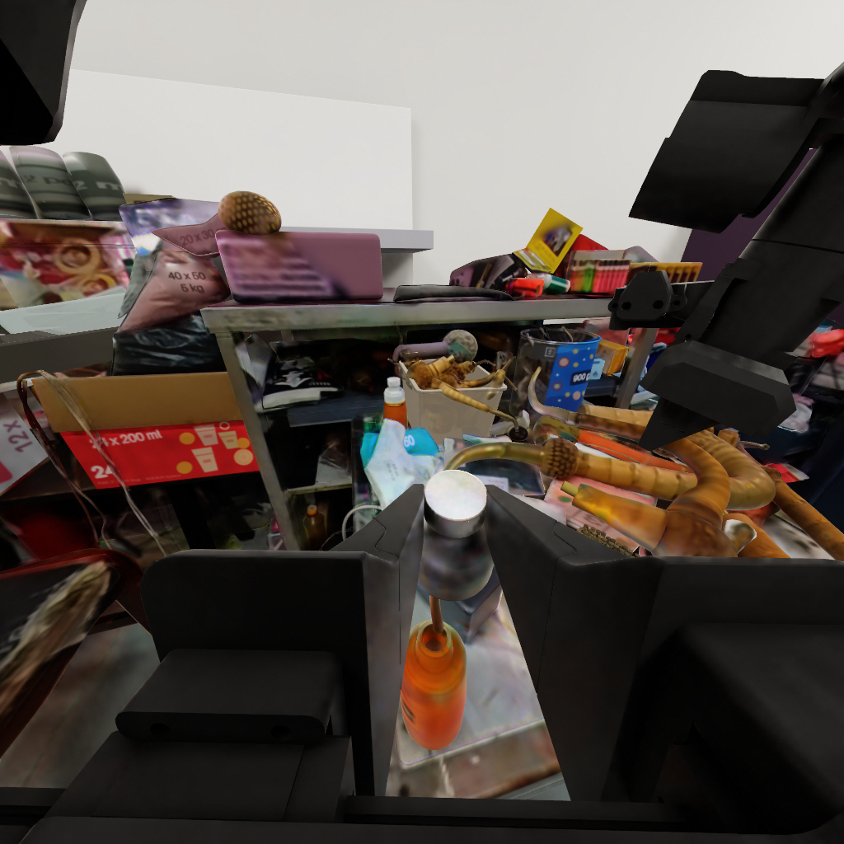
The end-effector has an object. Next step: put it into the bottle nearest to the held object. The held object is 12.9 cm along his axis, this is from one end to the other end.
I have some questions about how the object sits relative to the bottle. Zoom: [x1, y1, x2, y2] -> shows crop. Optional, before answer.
[410, 580, 510, 680]
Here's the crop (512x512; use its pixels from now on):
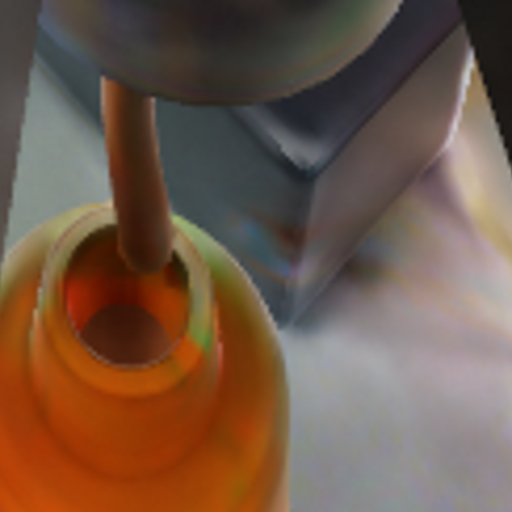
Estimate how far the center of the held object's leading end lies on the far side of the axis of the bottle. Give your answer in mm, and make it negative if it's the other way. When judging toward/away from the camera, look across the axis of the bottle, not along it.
+5.0
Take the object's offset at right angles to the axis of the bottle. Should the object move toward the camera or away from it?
toward
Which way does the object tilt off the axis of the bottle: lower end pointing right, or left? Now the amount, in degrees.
Left, 1 degree
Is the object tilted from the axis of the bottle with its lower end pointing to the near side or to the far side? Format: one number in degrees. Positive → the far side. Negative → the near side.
+9
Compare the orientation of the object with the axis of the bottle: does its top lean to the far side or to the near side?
Near side
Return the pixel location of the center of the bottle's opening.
(127, 293)
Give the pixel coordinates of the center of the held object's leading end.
(145, 243)
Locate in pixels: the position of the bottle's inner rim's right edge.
(189, 299)
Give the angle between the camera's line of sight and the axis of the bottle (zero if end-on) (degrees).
26 degrees
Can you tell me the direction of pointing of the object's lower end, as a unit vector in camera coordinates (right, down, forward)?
[0.00, 0.80, 0.60]
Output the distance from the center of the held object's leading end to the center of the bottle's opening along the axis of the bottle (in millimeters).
1.2 mm
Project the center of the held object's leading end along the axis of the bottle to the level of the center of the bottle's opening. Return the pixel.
(145, 249)
